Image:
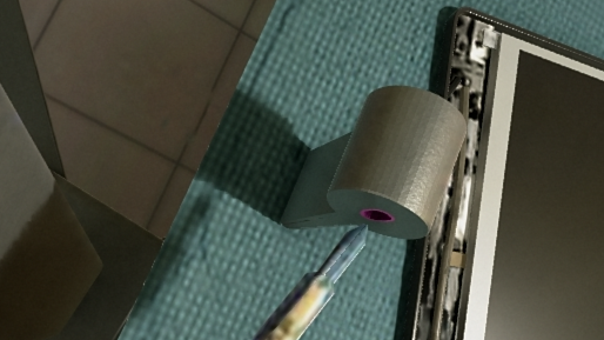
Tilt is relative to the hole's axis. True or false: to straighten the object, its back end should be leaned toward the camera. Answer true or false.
true

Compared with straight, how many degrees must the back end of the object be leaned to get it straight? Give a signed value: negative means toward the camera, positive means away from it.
-3°

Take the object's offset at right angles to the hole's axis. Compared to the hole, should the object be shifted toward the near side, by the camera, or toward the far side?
Toward the near side, 3.4 mm.

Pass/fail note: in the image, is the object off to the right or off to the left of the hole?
Off to the left

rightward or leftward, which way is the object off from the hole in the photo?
leftward

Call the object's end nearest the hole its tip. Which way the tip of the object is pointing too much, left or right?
It points too much to the right.

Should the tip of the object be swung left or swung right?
It should be swung left.
